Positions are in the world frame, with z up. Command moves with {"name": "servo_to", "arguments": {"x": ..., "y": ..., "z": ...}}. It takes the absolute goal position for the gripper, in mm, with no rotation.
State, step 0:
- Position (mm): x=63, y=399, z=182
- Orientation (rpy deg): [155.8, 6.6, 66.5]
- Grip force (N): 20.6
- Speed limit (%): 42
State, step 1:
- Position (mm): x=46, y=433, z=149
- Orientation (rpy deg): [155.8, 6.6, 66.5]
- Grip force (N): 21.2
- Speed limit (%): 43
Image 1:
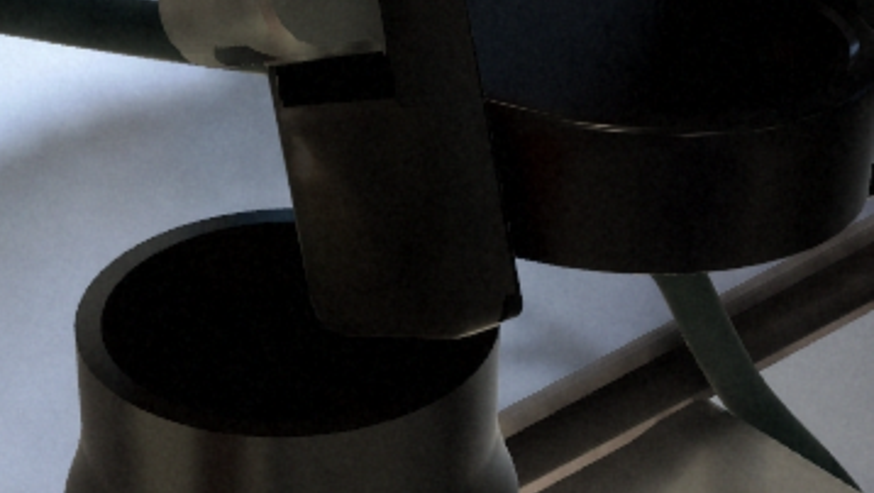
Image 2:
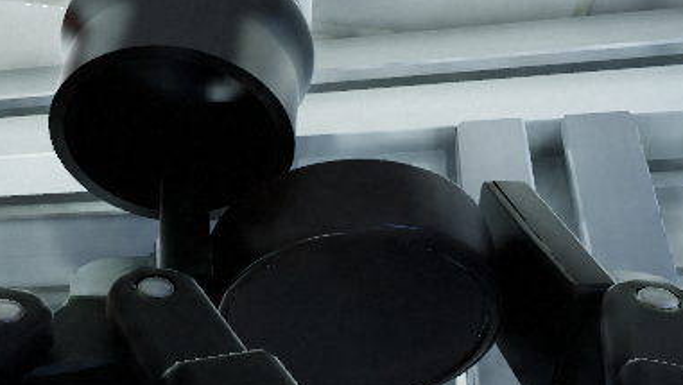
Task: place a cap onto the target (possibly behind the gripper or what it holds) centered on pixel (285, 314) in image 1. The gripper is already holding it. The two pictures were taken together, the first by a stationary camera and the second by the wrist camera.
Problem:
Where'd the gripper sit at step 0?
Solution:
x=63, y=399, z=182

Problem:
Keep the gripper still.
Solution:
{"name": "servo_to", "arguments": {"x": 46, "y": 433, "z": 149}}
